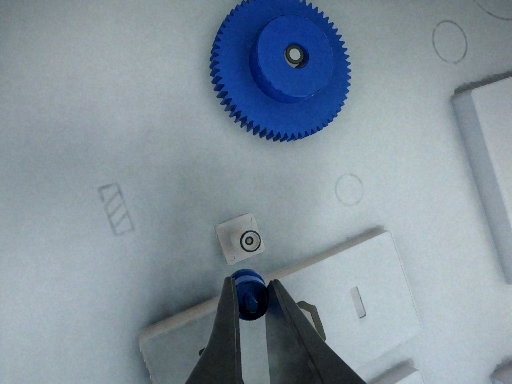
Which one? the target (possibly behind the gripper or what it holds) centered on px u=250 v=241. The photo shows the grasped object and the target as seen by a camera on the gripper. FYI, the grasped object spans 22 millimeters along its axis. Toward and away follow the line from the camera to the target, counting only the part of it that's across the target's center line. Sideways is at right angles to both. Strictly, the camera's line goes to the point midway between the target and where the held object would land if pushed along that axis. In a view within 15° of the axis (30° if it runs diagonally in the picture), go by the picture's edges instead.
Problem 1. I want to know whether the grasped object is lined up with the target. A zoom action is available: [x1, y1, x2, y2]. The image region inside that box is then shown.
[150, 170, 330, 350]
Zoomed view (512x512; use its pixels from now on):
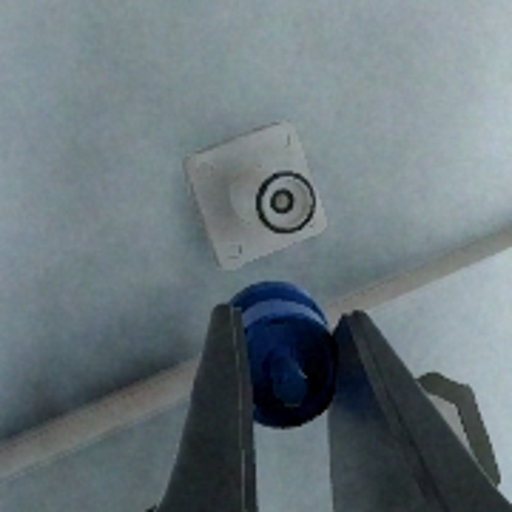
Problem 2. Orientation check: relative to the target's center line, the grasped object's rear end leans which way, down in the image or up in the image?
down
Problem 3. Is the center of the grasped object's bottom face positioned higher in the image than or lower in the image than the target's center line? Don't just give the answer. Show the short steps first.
Leading end at (271, 336), target at (287, 202)
Gap along the axis ≈ 3.8 mm
Pushed straight on, it lands at (263, 331)
Its miss has a component of 125.5 px down in the image
Scale that way ≈ 7.65 px/mm
Offset = 125.5 / 7.65 = 16.4 mm
Final answer: lower
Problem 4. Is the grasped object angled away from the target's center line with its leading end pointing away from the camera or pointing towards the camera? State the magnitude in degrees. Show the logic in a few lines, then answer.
Leading end at (271, 336)
20 mm back along its center line: (290, 384)
If it were straight, that would be at (320, 373)
The difference has a component of 21.6 px towards the camera
At about 8.5 px/mm, that's 21.6 / 8.5 = 2.5 mm
Its rear end leans asin(2.5 / 20) = 7° that way, so its leading end points away from the camera
Final answer: 7° away
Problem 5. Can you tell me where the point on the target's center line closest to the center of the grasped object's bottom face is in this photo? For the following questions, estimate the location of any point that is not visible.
(295, 205)
